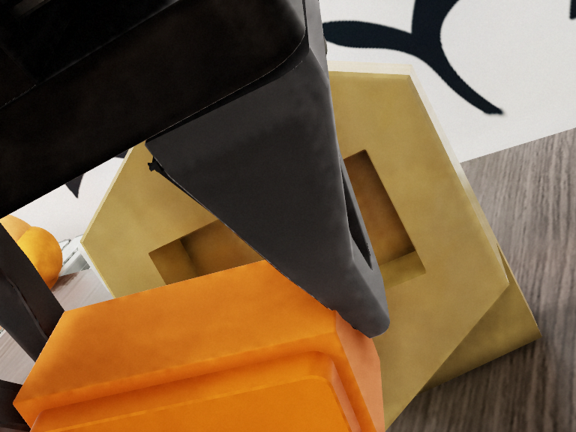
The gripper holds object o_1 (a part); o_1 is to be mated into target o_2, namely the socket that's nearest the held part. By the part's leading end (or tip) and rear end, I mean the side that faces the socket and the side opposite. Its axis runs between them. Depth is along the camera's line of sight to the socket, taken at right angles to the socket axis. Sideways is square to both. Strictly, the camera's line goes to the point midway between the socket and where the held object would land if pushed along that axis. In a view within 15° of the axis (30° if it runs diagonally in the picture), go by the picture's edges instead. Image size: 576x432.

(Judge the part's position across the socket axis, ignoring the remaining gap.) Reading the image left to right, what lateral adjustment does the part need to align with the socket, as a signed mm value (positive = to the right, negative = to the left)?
+3.6 mm
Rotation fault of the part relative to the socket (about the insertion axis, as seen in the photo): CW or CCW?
CW
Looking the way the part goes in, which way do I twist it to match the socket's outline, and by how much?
Counterclockwise, 10°
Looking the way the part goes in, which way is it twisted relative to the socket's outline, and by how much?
Clockwise, 10°
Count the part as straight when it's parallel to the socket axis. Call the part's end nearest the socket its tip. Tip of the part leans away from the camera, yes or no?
No
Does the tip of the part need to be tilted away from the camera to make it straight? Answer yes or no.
yes
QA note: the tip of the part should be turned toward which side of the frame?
Right
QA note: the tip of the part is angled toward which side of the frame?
Left
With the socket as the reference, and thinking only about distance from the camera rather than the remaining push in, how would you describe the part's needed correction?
Closer to the camera
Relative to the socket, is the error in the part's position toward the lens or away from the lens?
Away from the lens
